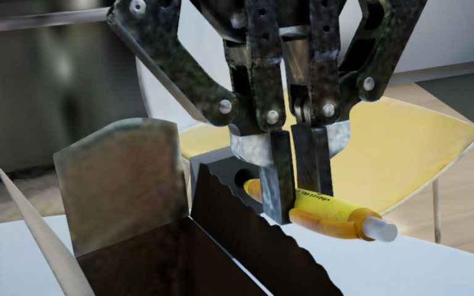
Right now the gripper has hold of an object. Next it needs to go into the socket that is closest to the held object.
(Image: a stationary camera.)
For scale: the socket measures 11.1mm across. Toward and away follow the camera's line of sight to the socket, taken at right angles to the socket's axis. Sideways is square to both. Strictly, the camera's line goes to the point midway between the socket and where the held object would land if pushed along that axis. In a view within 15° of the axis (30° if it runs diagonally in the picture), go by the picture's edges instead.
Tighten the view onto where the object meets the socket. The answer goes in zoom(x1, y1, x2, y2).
zoom(210, 150, 310, 250)
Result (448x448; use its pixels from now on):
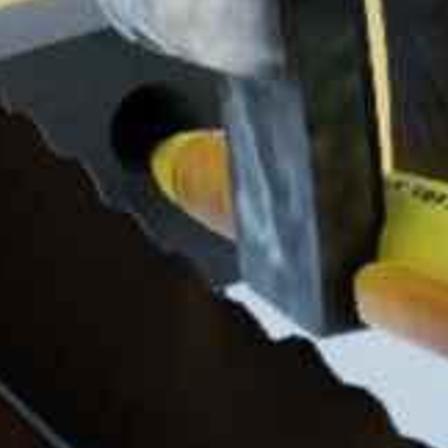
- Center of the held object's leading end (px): (171, 161)
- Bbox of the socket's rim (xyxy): [110, 83, 204, 180]
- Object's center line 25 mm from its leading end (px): (246, 186)
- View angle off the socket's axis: 18°
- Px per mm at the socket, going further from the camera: 8.4
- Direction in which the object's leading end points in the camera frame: [-0.30, -0.05, 0.95]
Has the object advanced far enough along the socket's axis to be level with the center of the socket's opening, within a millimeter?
Yes
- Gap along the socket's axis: 1 mm
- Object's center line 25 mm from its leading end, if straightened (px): (242, 192)
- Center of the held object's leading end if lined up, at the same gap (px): (159, 132)
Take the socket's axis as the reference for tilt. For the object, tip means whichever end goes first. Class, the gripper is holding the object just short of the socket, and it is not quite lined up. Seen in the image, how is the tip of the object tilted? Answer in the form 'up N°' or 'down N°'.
down 2°
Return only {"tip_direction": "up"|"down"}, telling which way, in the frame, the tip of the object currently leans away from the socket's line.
{"tip_direction": "down"}
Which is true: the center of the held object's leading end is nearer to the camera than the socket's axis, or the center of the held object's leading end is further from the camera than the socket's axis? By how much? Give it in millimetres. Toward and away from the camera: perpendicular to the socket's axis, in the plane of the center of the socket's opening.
3 mm further
